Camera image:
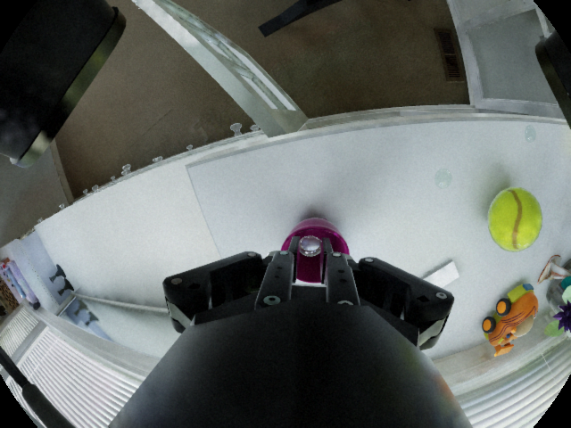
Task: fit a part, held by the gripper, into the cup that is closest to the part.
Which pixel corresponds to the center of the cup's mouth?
(314, 258)
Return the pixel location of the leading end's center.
(310, 243)
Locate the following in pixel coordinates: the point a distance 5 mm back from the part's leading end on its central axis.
(310, 248)
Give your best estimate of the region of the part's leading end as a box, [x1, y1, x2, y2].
[298, 234, 322, 252]
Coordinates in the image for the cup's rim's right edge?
(347, 259)
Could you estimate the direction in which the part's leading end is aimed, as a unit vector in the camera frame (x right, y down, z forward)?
[0.11, -0.56, 0.82]
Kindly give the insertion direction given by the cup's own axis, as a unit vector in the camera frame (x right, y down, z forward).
[0.13, -0.43, 0.89]
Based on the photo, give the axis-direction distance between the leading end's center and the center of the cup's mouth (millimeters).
4
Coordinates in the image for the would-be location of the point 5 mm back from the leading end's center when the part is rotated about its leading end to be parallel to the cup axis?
(310, 247)
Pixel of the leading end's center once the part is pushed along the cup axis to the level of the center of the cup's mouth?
(310, 241)
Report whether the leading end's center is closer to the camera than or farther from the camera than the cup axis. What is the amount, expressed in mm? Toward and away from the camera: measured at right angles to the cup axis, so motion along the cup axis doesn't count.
17 mm closer
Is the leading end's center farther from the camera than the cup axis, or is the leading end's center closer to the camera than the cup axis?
Closer
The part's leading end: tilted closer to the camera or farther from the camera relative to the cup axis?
Closer
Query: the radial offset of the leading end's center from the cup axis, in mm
17
